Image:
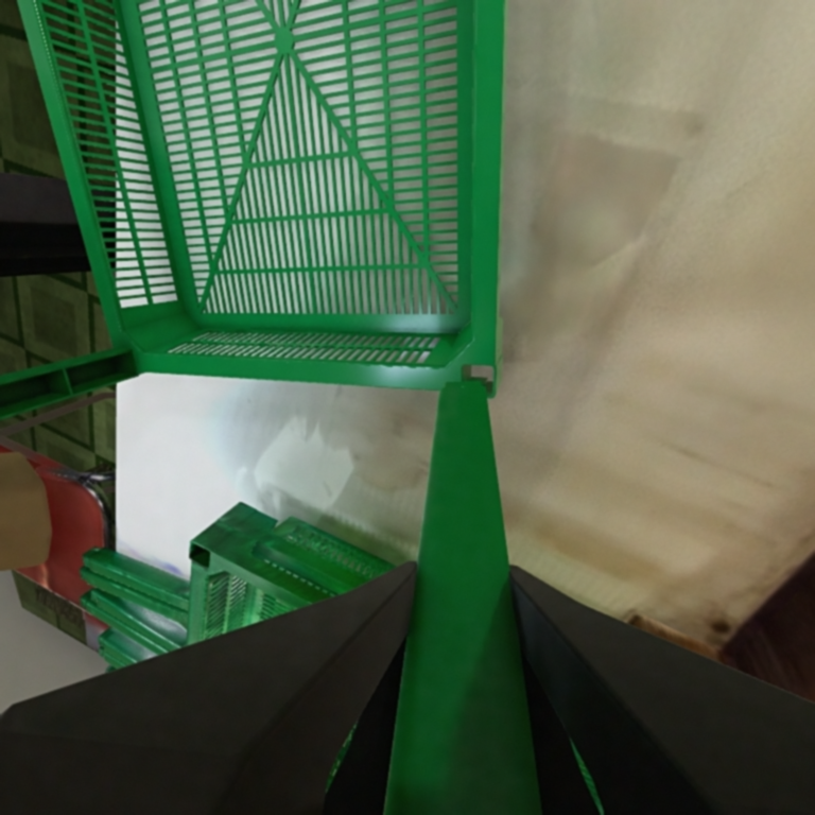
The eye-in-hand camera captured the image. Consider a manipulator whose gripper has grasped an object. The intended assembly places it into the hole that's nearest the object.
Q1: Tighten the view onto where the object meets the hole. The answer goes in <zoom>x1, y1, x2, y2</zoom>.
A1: <zoom>380, 340, 510, 470</zoom>
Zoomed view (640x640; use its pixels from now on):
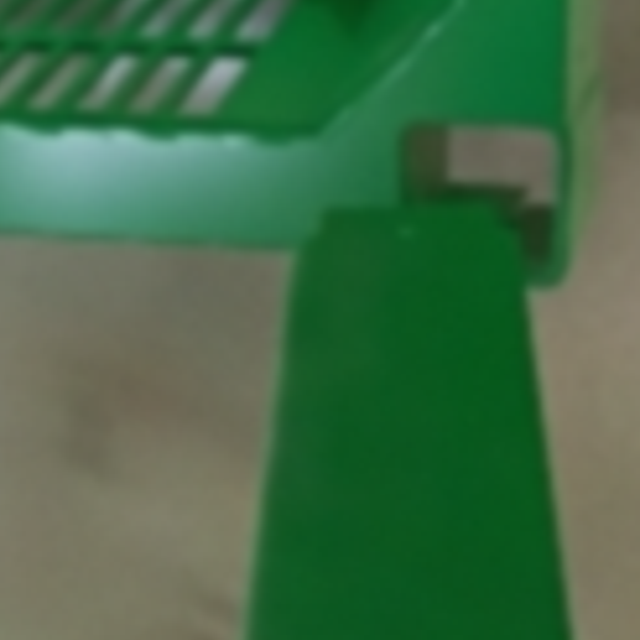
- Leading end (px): x=404, y=285
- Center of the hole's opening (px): x=477, y=200
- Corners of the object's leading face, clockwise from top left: x=315, y=206, x=492, y=202, x=492, y=363, x=320, y=365
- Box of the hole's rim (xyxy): [401, 122, 557, 278]
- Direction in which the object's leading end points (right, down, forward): [0.11, -0.40, 0.91]
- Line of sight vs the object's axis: 22°
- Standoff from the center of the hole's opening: 35 mm
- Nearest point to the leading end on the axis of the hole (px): x=407, y=311
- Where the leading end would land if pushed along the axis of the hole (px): x=475, y=177

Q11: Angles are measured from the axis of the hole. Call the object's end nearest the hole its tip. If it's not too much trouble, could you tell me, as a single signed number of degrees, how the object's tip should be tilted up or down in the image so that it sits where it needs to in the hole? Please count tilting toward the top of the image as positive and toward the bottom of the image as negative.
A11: -3°

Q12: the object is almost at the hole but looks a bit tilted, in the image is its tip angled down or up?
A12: its tip is angled up.

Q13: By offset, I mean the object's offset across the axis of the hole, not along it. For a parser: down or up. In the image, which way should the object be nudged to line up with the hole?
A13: down

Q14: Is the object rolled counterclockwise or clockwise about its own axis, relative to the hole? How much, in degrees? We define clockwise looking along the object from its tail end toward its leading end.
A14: 1° counterclockwise

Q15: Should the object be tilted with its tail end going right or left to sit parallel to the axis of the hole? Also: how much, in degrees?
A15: 12° left

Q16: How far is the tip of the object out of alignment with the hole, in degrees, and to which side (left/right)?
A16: 12 degrees, left
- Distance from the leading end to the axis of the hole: 2 mm
